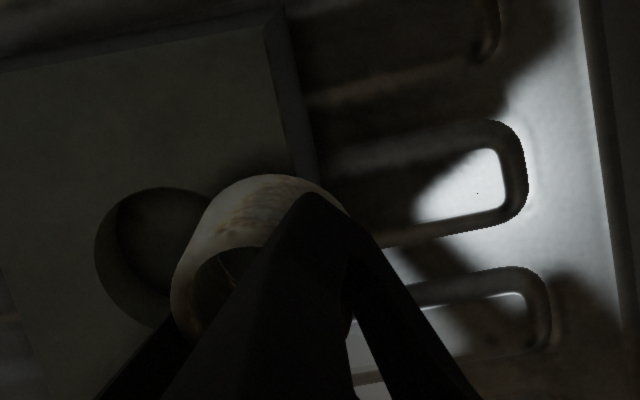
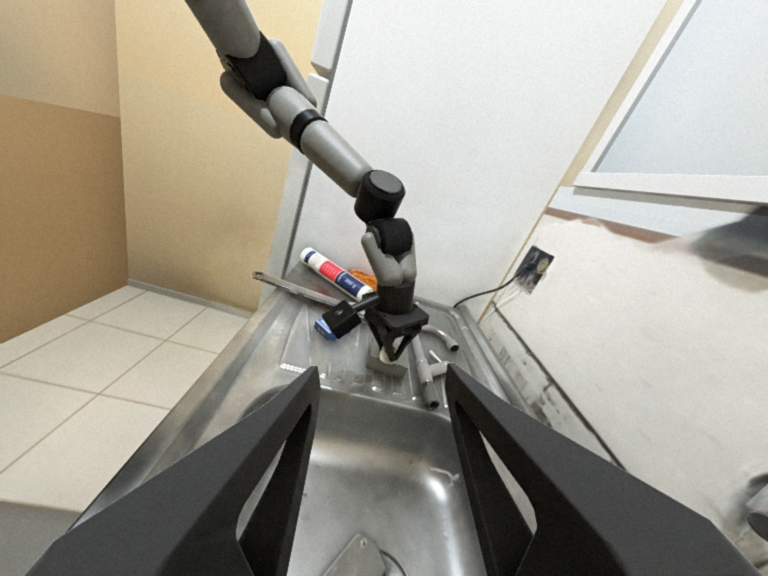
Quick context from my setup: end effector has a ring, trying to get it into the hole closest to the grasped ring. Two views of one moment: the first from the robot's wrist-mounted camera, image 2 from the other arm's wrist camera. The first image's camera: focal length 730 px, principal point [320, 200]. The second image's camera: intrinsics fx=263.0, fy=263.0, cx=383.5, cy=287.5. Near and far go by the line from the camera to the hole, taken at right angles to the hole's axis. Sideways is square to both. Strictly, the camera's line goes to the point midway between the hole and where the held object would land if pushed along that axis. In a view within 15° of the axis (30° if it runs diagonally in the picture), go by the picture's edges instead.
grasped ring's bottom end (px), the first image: [279, 244]
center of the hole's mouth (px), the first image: [174, 264]
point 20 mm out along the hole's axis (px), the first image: [141, 320]
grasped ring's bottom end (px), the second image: [387, 358]
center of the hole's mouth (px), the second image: [386, 351]
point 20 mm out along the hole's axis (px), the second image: [390, 343]
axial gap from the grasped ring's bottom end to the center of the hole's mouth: 1.4 mm
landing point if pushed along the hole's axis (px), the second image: [387, 359]
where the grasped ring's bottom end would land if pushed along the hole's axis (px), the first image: [280, 240]

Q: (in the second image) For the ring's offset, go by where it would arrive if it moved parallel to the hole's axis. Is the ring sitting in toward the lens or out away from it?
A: in

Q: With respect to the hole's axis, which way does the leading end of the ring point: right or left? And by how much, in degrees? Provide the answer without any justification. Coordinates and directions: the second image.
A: right, 6 deg

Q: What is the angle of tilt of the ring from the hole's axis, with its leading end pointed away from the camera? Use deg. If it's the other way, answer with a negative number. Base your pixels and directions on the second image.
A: -1
